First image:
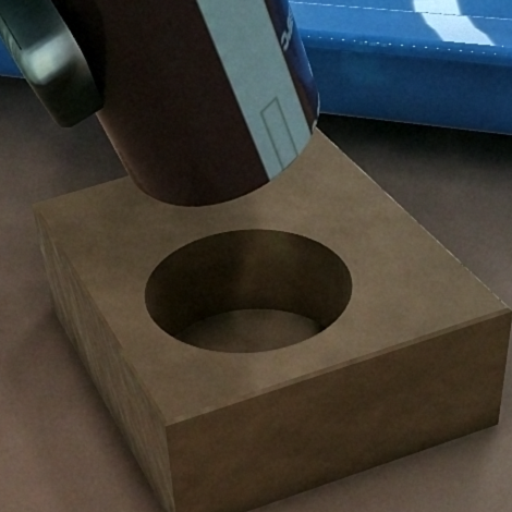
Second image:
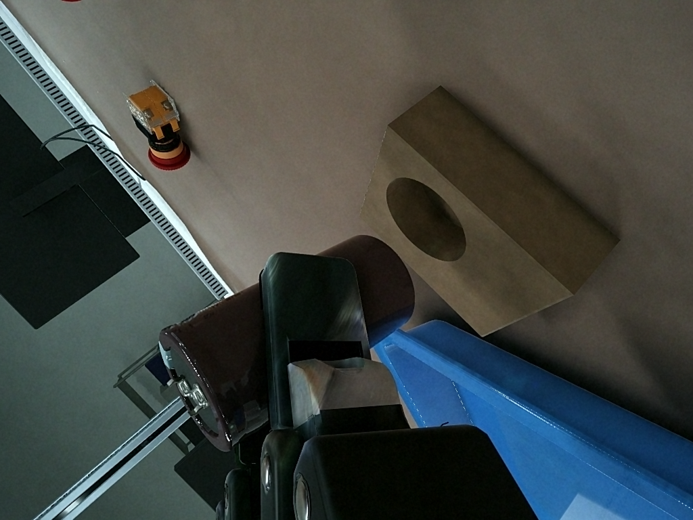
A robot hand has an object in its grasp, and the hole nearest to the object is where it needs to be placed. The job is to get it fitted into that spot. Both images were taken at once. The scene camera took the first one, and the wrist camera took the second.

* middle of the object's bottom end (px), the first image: [221, 131]
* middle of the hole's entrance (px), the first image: [247, 287]
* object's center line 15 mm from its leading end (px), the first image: [189, 56]
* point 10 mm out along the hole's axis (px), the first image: [244, 235]
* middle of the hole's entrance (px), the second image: [423, 221]
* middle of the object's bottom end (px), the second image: [377, 280]
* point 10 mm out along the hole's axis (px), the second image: [402, 239]
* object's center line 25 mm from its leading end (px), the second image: [313, 318]
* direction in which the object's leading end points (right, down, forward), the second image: [0.72, -0.38, 0.58]
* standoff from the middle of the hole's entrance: 26.4 mm
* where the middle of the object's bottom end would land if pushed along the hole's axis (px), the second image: [434, 228]
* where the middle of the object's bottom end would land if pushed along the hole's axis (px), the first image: [230, 275]
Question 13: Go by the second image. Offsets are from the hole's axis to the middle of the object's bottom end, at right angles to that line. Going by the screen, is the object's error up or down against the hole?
The error is down on the screen.
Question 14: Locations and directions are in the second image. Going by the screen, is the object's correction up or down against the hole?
The correction is up on the screen.
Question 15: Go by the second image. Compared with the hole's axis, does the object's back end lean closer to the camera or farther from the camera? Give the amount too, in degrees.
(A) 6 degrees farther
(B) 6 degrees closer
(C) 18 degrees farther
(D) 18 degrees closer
D
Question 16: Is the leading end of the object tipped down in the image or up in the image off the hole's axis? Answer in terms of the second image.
down
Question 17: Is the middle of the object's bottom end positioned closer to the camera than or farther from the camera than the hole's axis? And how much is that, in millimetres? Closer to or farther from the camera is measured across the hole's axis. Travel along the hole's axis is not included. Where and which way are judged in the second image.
1.6 mm closer
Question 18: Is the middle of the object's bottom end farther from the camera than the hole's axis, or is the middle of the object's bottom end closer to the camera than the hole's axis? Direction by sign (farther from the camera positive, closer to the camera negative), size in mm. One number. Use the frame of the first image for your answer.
3.5
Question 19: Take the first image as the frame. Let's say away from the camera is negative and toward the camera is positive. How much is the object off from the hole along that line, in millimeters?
-3.5 mm
